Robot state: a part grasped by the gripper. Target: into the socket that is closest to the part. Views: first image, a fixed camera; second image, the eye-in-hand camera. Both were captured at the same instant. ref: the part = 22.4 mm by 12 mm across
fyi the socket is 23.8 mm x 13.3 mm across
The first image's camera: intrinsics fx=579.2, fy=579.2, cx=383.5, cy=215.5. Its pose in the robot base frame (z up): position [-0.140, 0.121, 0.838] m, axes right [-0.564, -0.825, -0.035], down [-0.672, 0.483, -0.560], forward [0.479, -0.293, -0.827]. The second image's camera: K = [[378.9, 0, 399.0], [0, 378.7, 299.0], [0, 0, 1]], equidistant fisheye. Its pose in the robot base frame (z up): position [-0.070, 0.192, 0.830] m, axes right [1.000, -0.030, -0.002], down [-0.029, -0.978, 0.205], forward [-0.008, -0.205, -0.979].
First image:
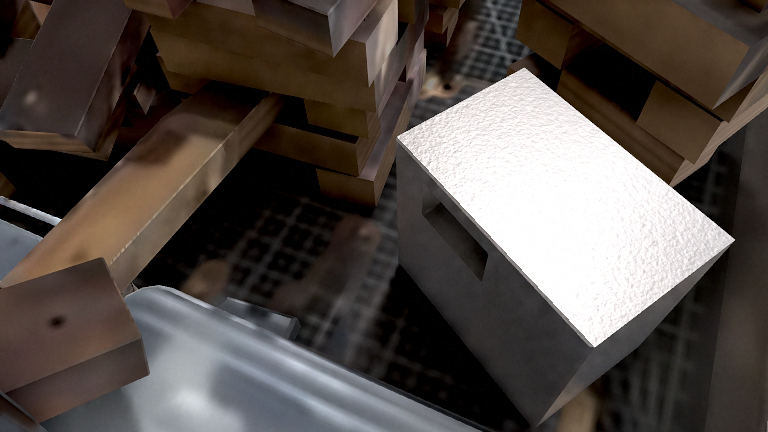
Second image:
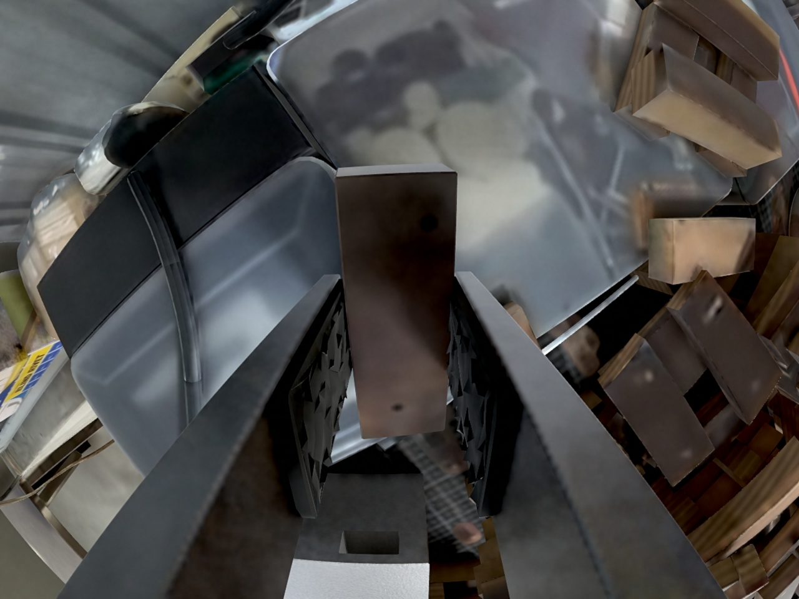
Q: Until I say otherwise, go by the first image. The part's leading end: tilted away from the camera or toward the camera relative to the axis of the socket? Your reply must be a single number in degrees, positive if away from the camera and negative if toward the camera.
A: 14
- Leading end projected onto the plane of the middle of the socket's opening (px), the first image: [416, 151]
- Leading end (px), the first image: [126, 313]
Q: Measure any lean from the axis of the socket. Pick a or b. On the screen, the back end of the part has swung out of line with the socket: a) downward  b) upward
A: b
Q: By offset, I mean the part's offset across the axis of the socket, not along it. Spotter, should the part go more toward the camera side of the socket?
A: No
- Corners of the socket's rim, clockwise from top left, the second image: [342, 530], [399, 531], [399, 554], [338, 553]
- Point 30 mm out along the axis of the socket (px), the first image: [344, 299]
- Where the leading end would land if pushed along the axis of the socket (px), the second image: [406, 570]
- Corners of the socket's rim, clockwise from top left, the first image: [423, 182], [488, 253], [481, 282], [421, 214]
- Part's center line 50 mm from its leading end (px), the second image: [395, 249]
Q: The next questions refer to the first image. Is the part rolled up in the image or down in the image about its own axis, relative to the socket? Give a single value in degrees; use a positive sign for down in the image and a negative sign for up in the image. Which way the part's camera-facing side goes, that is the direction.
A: -7
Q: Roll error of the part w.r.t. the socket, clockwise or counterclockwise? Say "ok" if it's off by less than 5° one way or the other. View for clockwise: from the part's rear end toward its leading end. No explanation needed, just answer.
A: Counterclockwise
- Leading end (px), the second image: [400, 420]
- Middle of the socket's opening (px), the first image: [452, 232]
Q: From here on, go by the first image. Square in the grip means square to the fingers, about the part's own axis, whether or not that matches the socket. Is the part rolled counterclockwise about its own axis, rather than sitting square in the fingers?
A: Yes
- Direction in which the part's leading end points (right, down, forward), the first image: [0.80, -0.30, 0.51]
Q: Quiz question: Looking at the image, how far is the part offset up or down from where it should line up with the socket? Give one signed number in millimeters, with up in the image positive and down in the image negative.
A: +20 mm
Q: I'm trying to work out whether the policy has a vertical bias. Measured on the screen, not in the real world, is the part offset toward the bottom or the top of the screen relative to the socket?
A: Top
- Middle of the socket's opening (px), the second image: [369, 542]
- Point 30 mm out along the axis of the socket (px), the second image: [363, 489]
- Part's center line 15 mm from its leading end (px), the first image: [39, 346]
